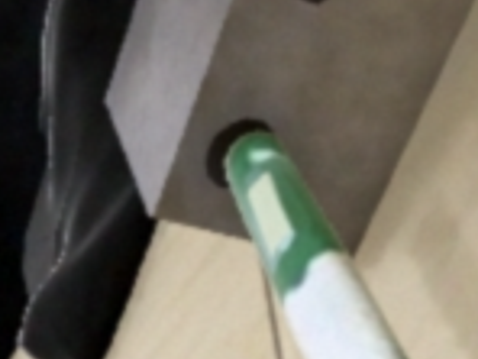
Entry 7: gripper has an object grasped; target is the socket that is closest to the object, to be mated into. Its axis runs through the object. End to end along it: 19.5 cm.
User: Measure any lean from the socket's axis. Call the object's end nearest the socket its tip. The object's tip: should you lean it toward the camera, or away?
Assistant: toward
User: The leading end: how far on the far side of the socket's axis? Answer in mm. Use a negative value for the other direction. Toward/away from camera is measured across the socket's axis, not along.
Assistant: -2
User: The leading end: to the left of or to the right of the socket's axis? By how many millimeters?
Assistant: 1 mm right
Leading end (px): (254, 160)
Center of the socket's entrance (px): (240, 154)
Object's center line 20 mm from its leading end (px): (286, 222)
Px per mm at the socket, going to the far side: 5.5
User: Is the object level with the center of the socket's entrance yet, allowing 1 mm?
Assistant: No
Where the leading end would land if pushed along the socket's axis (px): (244, 142)
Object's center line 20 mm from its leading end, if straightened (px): (287, 226)
